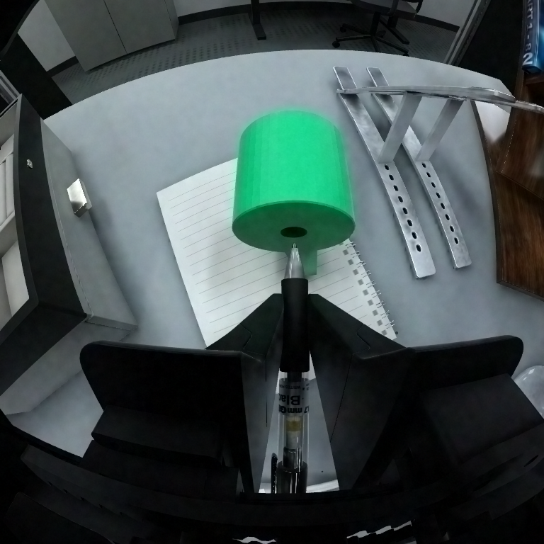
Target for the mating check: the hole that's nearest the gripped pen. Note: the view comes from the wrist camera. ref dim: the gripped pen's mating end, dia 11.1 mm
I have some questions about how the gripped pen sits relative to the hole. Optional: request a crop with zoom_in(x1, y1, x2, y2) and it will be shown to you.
zoom_in(230, 220, 370, 360)
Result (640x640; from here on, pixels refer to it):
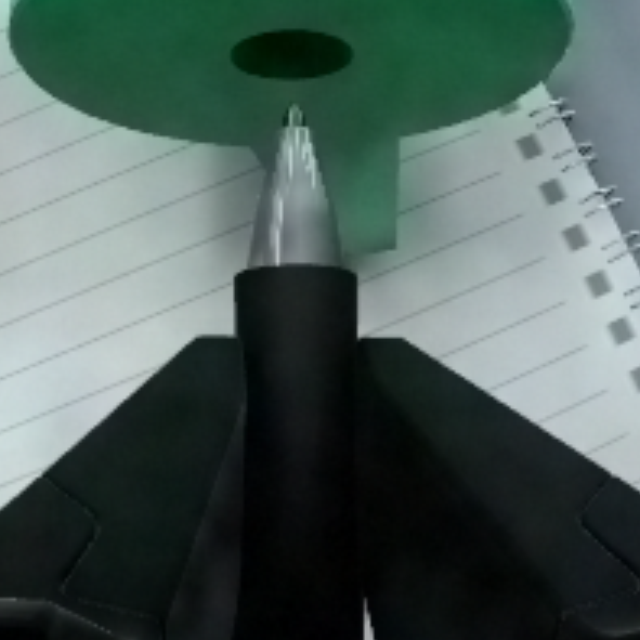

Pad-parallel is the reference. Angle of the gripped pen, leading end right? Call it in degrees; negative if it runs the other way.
0

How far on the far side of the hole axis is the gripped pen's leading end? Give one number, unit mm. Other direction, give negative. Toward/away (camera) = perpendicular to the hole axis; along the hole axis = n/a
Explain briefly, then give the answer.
Leading end at [294, 102], hole at [291, 56]
Gap along the axis ≈ 6.7 mm
Pushed straight in, it lands at [292, 36]
Its miss has a component of 19.1 px closer to the camera
Scale that way ≈ 4.19 px/mm
Offset = 19.1 / 4.19 = 4.6 mm
=> -4.6

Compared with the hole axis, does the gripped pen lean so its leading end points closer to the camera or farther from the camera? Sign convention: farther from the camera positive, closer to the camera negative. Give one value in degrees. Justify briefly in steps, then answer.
If it were straight, the gripped pen would be seen about 69° from end-on
It's seen about 69° from end-on
Its rear end leans 69 - 69 = 0°
=> 0
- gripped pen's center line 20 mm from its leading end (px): [296, 313]
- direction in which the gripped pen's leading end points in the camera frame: [0.01, -0.97, 0.25]
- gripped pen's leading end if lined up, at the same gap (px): [292, 119]
